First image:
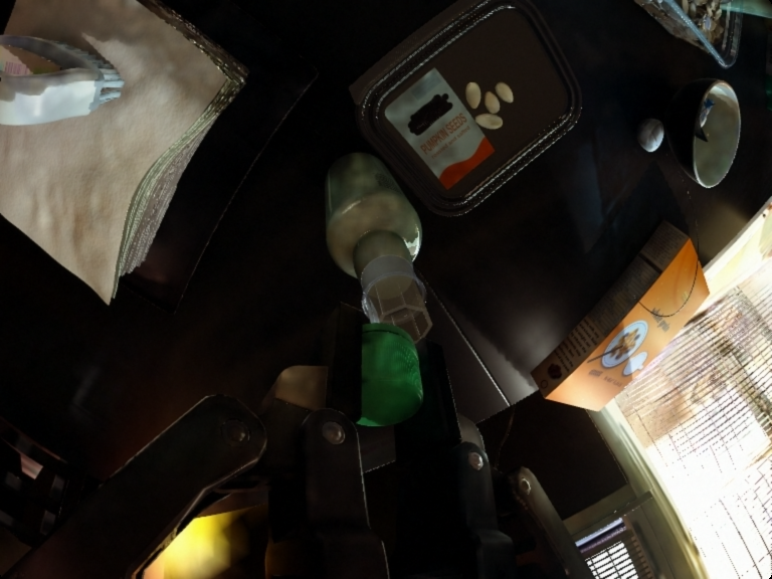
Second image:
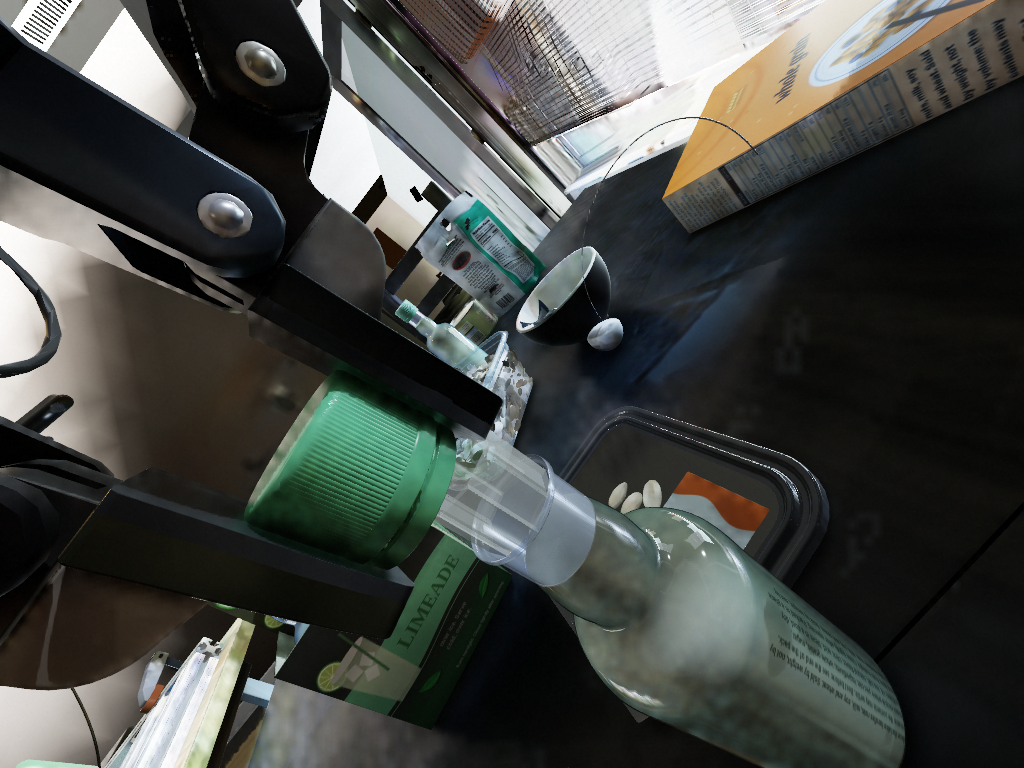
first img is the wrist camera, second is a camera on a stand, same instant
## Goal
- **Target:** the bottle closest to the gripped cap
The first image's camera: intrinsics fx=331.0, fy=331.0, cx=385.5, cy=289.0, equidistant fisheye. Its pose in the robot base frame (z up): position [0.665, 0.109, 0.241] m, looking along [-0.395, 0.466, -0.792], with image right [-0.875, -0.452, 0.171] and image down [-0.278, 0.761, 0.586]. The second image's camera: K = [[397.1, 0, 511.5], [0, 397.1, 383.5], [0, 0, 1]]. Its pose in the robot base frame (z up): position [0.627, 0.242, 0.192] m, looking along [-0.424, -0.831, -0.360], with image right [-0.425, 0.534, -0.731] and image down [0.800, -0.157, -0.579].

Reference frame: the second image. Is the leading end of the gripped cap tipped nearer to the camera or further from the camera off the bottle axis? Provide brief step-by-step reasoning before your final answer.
Leading end at [412, 492]
20 mm back along its center line: [297, 442]
If it were straight, that would be at [305, 429]
The difference has a component of 0.7 px nearer to the camera
At about 0.54 px/mm, that's 0.7 / 0.54 = 1.3 mm
Its rear end leans asin(1.3 / 20) = 4° that way, so its leading end points further from the camera
=> further
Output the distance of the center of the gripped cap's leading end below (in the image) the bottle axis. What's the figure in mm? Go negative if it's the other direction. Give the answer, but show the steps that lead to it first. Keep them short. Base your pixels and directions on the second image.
Leading end at [412, 492], bottle at [454, 469]
Gap along the axis ≈ 7.3 mm
Pushed straight on, it lands at [446, 512]
Its miss has a component of 40.5 px toward the bottom of the picture
Scale that way ≈ 5.57 px/mm
Offset = 40.5 / 5.57 = 7.3 mm
=> 7.3
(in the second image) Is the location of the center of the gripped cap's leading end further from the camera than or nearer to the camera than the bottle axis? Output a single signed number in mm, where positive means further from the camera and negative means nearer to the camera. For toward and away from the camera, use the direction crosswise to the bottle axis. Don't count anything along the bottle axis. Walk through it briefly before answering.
The second image: leading end at [412, 492], bottle at [454, 469]
The first image: leading end at [376, 351], bottle at [403, 328]
Let g be the gap along the axis, d the offset away from the second image's camera, and s the offset downward in the second image
s ≈ 7.3 mm
In the second image it looks 3.9 mm out along the axis: 0.93 g + 0.37 d - 0.02 s = 3.9
In the first image it looks -10.5 mm across the axis (right is positive): 0.77 d - 0.64 s = -10.5
Solving: g = 7.4 mm, d = -7.6 mm
=> -7.6
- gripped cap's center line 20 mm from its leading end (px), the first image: [378, 402]
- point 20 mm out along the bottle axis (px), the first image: [417, 373]
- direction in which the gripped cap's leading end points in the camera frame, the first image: [-0.06, -0.59, 0.81]
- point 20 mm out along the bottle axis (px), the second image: [368, 414]
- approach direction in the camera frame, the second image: [0.73, 0.58, 0.36]
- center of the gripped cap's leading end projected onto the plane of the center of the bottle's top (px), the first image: [372, 335]
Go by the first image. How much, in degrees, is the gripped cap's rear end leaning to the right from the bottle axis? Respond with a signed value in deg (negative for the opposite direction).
-6
